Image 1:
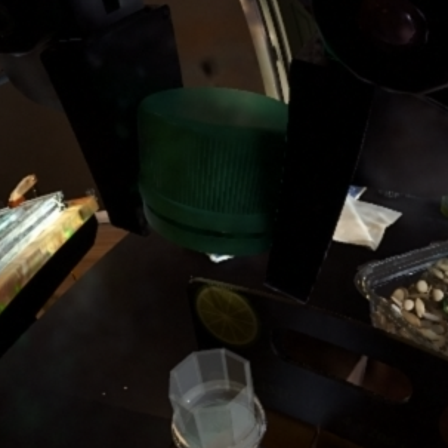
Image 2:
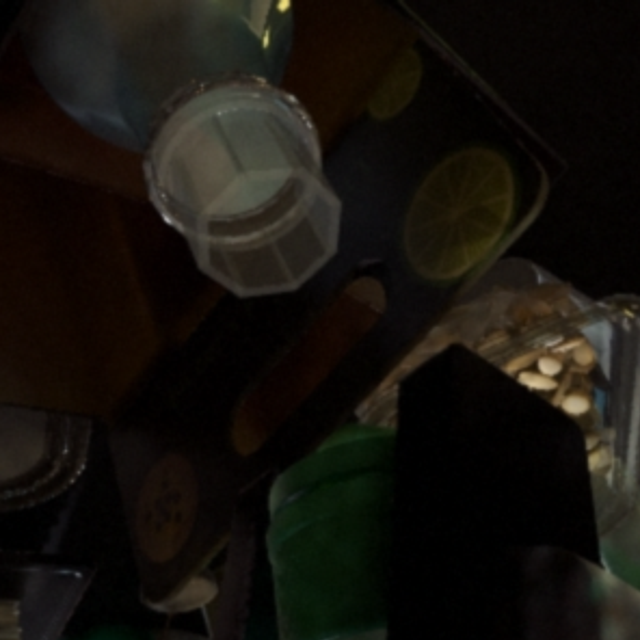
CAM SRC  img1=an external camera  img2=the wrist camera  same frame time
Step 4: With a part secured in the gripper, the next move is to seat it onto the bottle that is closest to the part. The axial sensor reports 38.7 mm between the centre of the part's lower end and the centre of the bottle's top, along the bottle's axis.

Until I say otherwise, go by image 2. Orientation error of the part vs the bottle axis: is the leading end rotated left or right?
right
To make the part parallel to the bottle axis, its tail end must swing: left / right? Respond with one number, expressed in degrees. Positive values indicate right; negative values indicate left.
16
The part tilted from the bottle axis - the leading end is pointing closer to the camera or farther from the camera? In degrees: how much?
8° closer
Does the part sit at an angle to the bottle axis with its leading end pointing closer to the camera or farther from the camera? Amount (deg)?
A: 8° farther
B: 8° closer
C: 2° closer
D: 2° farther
B
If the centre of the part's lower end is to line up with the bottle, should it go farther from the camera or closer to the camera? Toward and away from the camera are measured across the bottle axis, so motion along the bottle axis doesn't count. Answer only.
closer
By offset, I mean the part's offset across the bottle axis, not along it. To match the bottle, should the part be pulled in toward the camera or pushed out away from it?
Pulled in
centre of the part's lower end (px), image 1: [218, 211]
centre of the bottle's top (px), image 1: [210, 378]
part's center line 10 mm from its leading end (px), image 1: [223, 157]
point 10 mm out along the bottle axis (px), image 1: [203, 347]
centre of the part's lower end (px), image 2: [379, 486]
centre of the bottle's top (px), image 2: [270, 235]
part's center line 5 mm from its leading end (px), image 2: [385, 526]
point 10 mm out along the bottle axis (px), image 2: [293, 280]
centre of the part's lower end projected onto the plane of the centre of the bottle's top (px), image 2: [278, 282]
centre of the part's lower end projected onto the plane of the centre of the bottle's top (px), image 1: [242, 370]
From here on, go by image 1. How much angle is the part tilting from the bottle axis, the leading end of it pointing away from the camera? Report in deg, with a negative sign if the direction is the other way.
12
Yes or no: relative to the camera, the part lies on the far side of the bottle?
Yes
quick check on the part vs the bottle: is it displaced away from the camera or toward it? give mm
away from the camera, 1.2 mm
